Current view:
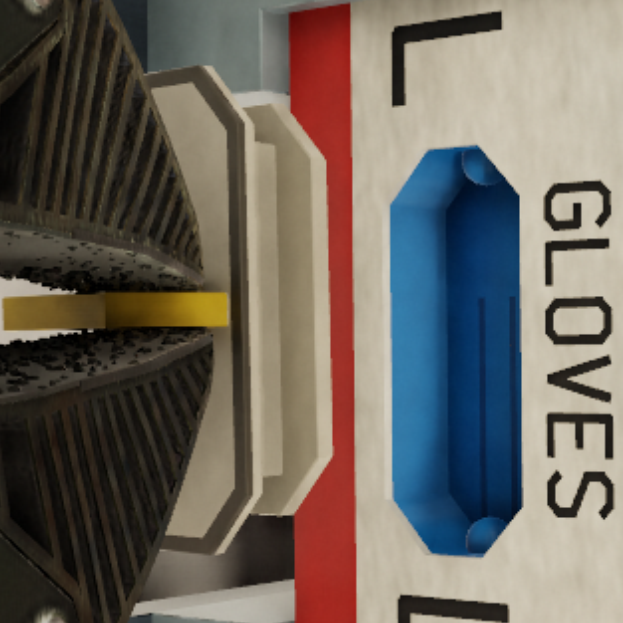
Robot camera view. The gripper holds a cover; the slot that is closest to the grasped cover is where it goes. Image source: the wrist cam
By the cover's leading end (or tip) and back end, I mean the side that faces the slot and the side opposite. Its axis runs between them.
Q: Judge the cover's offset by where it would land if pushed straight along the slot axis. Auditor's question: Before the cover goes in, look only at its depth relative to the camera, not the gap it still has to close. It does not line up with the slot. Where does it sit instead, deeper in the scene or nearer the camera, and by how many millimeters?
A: Nearer the camera, 1.9 mm
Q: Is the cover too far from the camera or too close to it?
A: Too close to the camera, by 1.9 mm.
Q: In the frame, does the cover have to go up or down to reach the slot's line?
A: It has to go down in the frame.
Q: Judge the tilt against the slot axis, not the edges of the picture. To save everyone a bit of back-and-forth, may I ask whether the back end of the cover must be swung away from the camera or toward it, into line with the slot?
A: Toward
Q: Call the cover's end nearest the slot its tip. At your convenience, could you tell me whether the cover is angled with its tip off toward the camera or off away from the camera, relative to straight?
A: Toward
